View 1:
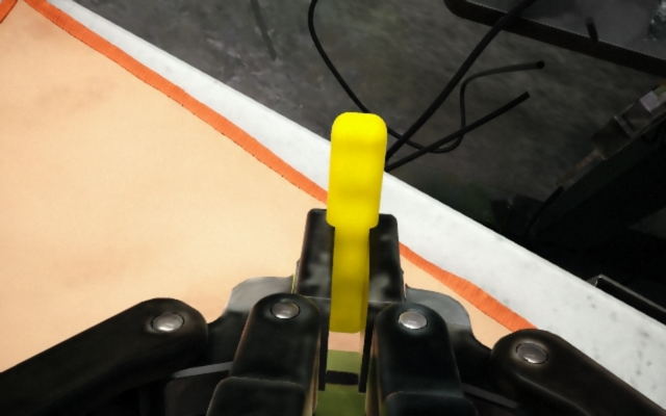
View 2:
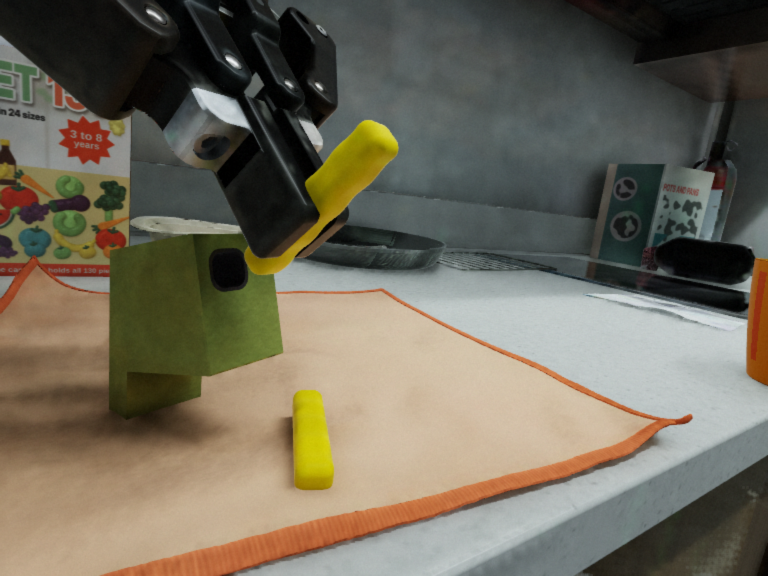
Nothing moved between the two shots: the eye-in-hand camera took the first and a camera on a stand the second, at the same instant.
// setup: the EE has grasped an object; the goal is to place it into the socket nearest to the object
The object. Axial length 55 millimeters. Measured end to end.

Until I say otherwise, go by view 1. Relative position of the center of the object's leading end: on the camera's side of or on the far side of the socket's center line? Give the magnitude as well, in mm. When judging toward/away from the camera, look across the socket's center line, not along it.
0.1 mm to the far side
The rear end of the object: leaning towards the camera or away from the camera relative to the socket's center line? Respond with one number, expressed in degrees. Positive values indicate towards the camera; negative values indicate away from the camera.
30
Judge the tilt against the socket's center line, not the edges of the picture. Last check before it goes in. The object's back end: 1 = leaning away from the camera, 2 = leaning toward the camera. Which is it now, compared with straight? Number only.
2
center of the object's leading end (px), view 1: (343, 326)
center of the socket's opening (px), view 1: (337, 377)
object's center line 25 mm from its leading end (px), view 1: (350, 241)
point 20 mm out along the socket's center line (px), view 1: (345, 296)
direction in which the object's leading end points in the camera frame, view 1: [-0.06, 0.86, 0.51]
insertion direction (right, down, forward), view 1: [-0.09, 1.00, 0.01]
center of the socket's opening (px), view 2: (229, 269)
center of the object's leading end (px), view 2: (257, 266)
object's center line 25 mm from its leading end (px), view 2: (309, 212)
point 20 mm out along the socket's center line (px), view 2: (275, 263)
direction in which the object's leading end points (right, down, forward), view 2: [-0.68, 0.56, 0.47]
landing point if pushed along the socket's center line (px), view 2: (229, 270)
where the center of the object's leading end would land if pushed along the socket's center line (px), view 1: (338, 377)
